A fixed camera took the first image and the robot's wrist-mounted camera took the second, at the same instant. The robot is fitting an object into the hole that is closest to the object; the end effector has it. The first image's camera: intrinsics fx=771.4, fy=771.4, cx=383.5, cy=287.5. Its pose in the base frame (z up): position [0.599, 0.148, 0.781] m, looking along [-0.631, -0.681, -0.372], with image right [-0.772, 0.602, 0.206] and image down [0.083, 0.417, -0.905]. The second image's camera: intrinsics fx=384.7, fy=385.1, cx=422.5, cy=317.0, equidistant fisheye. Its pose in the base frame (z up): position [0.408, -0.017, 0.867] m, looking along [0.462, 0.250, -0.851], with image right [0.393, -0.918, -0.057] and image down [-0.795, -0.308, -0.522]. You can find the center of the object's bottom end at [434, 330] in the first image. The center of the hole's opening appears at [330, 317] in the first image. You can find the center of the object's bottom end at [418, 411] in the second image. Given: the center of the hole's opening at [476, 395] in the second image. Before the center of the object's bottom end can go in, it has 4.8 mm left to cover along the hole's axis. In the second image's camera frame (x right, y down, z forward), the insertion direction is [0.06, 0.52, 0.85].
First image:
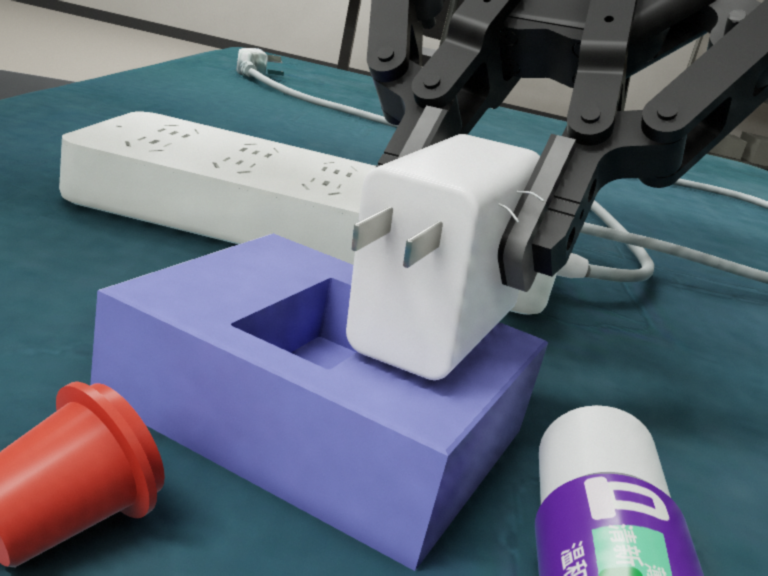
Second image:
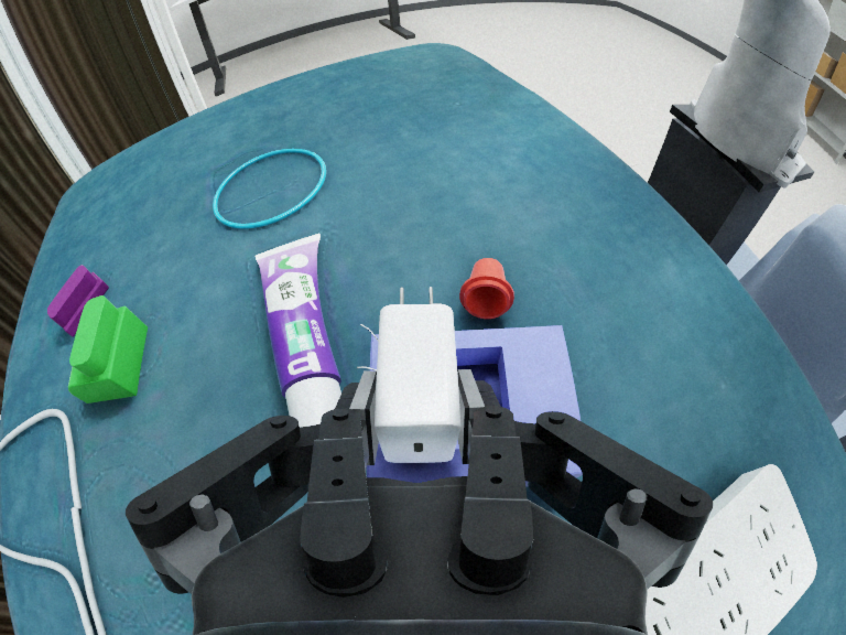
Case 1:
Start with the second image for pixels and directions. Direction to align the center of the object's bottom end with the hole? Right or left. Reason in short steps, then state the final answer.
Bottom at [418, 411], hole at [476, 395]
Gap along the axis ≈ 4.8 mm
Pushed straight in, it lands at [419, 414]
Its miss has a component of 57.6 px left
Scale that way ≈ 2.07 px/mm
Offset = 57.6 / 2.07 = 27.8 mm
=> right
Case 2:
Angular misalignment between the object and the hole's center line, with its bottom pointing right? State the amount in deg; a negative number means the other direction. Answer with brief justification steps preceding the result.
Bottom at [418, 411]
30 mm back along its center line: [417, 383]
If it were straight, that would be at [413, 388]
The difference has a component of 4.0 px right
At about 2.5 px/mm, that's 4.0 / 2.5 = 1.6 mm
Its upper end leans asin(1.6 / 30) = 3° that way, so its bottom points left
=> -3
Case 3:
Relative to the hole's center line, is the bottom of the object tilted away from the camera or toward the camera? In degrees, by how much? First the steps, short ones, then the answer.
Bottom at [418, 411]
30 mm back along its center line: [417, 383]
If it were straight, that would be at [413, 388]
The difference has a component of 5.8 px away from the camera
At about 2.33 px/mm, that's 5.8 / 2.33 = 2.5 mm
Its upper end leans asin(2.5 / 30) = 5° that way, so its bottom points toward the camera
=> 5° toward
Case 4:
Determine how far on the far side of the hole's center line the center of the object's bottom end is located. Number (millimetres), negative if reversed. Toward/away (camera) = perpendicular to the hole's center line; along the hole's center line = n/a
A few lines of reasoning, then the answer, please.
The second image: bottom at [418, 411], hole at [476, 395]
The first image: bottom at [434, 330], hole at [330, 317]
Let g be the gap along the axis, d the offset away from the second image's camera, and s the offset to the right in the second image
s ≈ -27.8 mm
In the second image it looks -12.8 mm out along the axis: 0.35 g + 0.92 d + 0.2 s = -12.8
In the first image it looks 2.1 mm out along the axis: 0.91 g - 0.36 d + 0.21 s = 2.1
Solving: g = 4.9 mm, d = -9.7 mm
=> -9.7
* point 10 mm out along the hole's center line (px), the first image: [336, 285]
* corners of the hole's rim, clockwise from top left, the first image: [228, 324], [331, 277], [417, 312], [329, 370]
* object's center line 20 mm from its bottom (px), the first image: [445, 265]
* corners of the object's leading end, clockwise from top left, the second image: [391, 364], [443, 364], [448, 462], [389, 463]
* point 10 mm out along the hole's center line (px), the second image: [478, 388]
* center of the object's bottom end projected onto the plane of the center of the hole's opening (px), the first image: [430, 345]
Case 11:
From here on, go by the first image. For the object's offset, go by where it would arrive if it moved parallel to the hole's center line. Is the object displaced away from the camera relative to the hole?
No
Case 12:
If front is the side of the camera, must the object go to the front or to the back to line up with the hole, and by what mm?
To the back, 3.2 mm.
